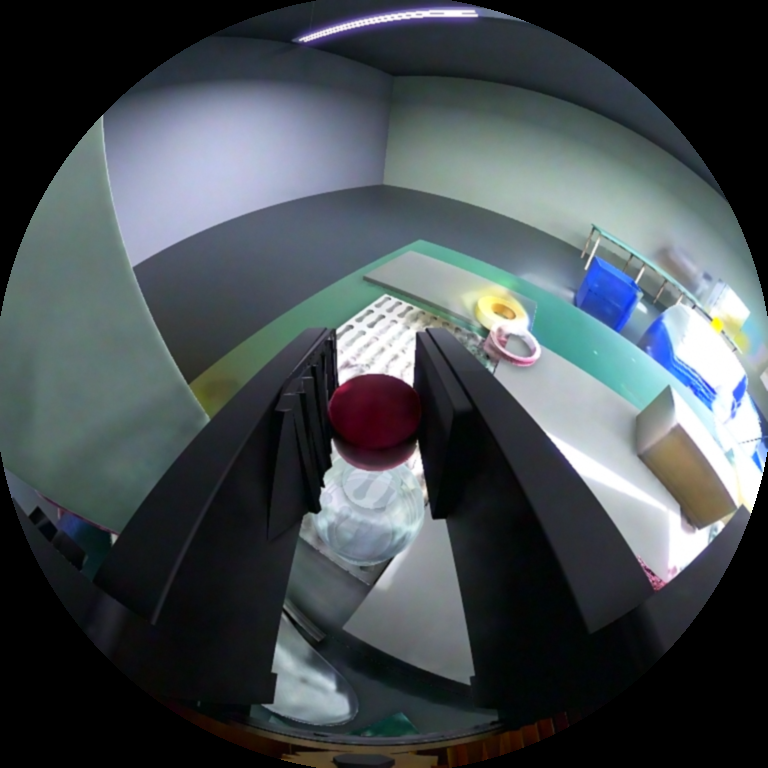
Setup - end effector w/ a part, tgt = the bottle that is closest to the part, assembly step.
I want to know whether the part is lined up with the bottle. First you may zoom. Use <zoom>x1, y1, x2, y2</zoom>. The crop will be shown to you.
<zoom>270, 360, 470, 560</zoom>
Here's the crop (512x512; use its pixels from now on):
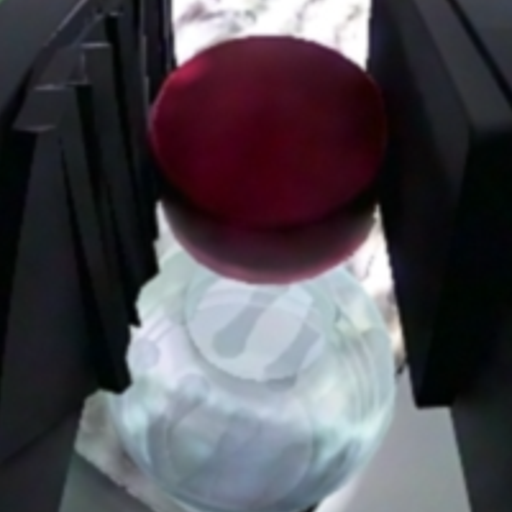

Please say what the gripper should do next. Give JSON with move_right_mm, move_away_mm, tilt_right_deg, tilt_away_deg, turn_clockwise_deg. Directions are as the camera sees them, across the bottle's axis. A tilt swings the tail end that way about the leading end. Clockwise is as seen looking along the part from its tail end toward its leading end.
{"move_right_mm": 0.8, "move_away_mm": -5.5, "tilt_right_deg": 4, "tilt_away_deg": -1, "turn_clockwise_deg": 0}

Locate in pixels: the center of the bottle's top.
(260, 308)

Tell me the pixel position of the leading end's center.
(269, 189)

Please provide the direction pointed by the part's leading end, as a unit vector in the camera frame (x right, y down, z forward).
[-0.02, 0.67, 0.74]

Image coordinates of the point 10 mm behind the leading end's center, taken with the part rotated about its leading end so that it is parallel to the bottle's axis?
(275, 143)

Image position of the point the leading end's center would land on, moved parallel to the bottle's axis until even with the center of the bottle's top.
(259, 274)
